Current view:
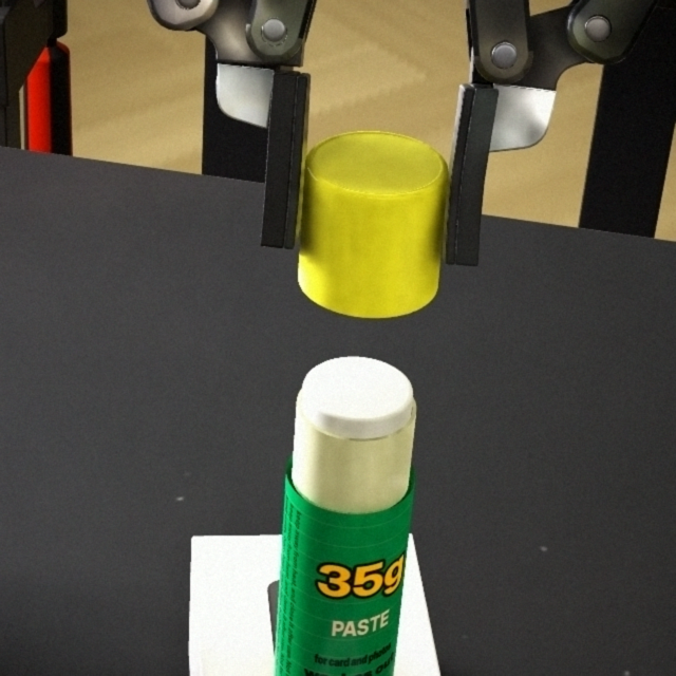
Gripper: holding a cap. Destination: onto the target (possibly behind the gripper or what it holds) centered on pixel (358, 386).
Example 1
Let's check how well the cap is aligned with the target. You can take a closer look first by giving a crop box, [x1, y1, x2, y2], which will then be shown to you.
[190, 80, 590, 480]
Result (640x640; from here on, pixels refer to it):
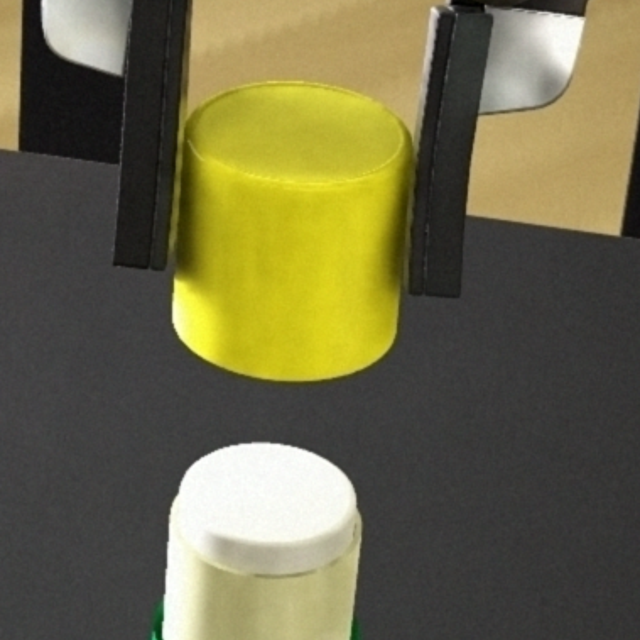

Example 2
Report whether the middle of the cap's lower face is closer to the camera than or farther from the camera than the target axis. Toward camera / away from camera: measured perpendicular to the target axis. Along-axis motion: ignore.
farther

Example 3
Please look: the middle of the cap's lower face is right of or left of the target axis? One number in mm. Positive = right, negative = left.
0.1

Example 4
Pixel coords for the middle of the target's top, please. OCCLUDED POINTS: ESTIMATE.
(268, 491)

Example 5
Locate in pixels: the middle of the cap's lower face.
(284, 321)

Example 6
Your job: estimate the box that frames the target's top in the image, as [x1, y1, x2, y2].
[180, 440, 357, 545]

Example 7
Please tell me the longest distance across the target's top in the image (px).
179 px

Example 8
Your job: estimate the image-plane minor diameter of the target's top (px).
104 px

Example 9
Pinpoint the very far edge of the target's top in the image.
(273, 440)

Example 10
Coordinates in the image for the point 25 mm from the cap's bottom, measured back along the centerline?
(297, 158)

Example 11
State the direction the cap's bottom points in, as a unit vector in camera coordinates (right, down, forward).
[-0.06, 0.84, 0.54]

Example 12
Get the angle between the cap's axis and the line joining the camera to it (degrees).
59°

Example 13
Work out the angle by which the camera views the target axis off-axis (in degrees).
54°

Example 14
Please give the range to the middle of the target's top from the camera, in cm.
42.9 cm

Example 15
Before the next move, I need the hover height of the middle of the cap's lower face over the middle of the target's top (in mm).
27.0 mm

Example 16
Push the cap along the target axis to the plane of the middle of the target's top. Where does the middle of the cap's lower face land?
(270, 484)
